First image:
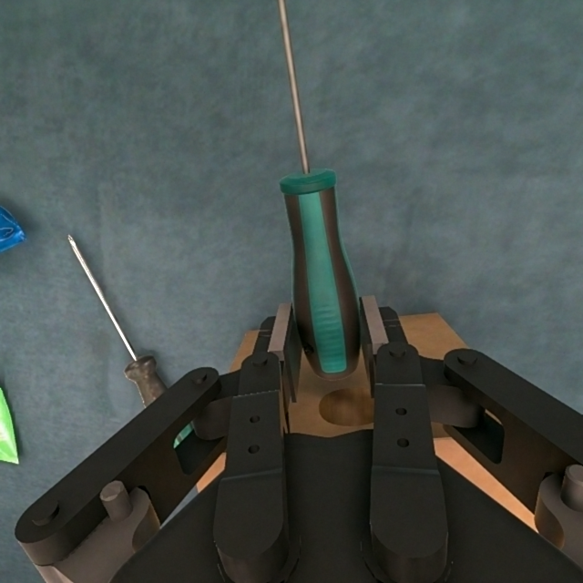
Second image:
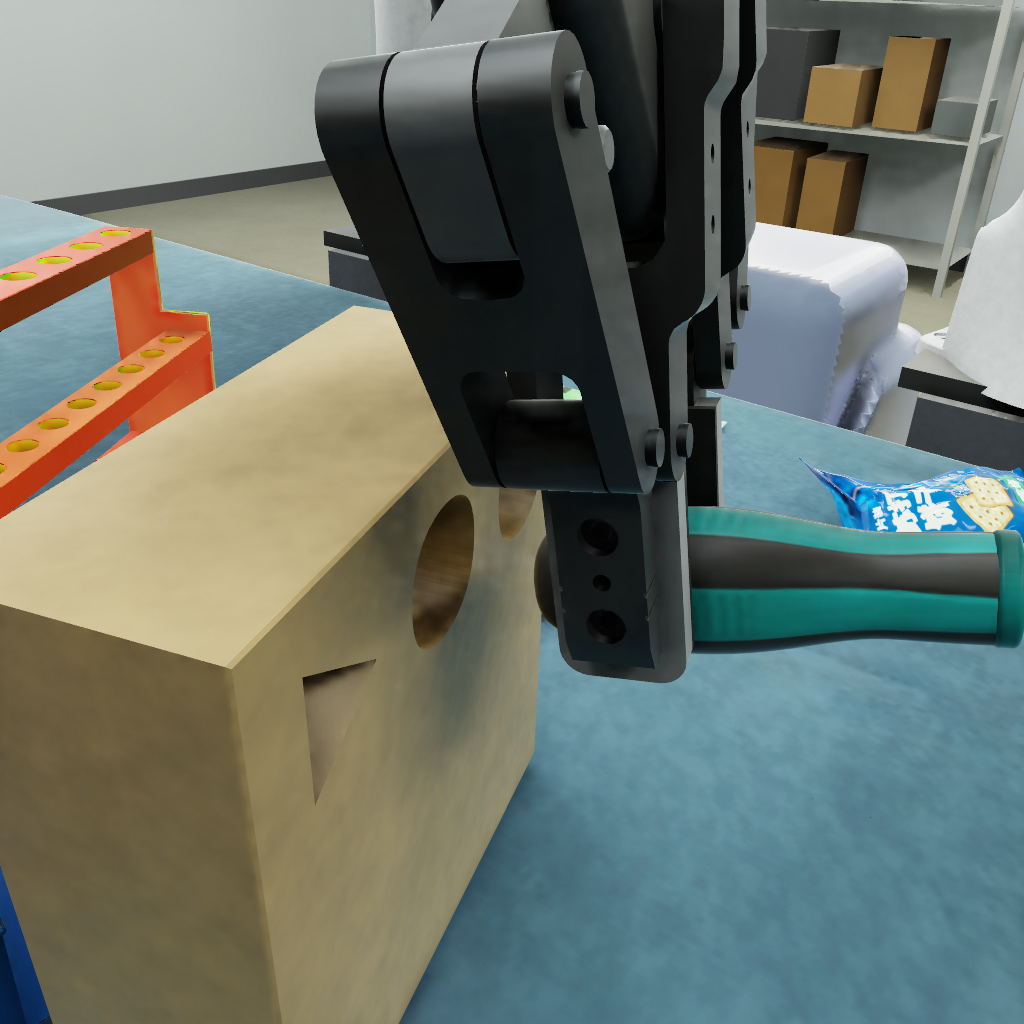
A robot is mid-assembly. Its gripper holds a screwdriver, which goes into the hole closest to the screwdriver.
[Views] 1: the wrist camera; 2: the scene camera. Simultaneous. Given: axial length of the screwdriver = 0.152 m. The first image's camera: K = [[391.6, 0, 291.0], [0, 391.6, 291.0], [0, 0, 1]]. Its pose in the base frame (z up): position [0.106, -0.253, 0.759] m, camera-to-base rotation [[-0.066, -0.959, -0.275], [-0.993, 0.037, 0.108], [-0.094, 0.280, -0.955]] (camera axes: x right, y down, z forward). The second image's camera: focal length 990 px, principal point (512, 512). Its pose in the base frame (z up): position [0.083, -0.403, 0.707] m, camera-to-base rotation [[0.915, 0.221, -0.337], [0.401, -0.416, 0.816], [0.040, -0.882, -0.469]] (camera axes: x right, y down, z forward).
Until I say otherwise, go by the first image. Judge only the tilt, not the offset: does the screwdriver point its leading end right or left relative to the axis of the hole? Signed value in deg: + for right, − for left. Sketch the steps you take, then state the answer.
Leading end at (335, 369)
50 mm back along its center line: (319, 261)
If it were straight, that would be at (323, 252)
The difference has a component of 3.8 px left
At about 2.68 px/mm, that's 3.8 / 2.68 = 1.4 mm
Its rear end leans asin(1.4 / 50) = 2° that way, so its leading end points right
So: 2

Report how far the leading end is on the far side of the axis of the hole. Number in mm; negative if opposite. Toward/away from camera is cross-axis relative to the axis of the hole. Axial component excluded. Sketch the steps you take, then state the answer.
The first image: leading end at (335, 369), hole at (352, 405)
The second image: leading end at (543, 574), hole at (445, 572)
Let g be the gap along the axis, d the offset away from the first image's camera, and s the offset to the right in the first image
s ≈ -5.6 mm
In the first image it looks 14.7 mm out along the axis: 0.84 g + 0.54 d + 0.01 s = 14.7
In the second image it looks -3.7 mm across the axis (down is positive): 0.82 d + 0.57 s = -3.7
Solving: g = 18.0 mm, d = -0.6 mm
So: -0.6

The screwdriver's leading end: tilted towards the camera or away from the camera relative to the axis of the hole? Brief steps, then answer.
If it were straight, the screwdriver would be seen about 63° from end-on
It's seen about 51° from end-on
Its rear end leans 63 - 51 = 12° towards the camera, so its leading end points away from the camera
So: Away

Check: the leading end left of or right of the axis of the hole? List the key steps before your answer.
Leading end at (335, 369), hole at (352, 405)
Gap along the axis ≈ 17.9 mm
Pushed straight in, it lands at (339, 407)
Its miss has a component of 13.0 px left
Scale that way ≈ 2.33 px/mm
Offset = 13.0 / 2.33 = 5.6 mm
So: Left

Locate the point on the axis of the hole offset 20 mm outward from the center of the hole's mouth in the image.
(348, 363)

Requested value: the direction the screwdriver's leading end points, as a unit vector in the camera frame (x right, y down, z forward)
[0.17, 0.88, 0.45]

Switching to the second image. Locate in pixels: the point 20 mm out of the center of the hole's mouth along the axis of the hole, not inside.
(544, 595)

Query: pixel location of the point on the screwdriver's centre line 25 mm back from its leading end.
(674, 578)

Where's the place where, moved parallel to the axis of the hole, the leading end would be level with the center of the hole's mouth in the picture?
(456, 554)
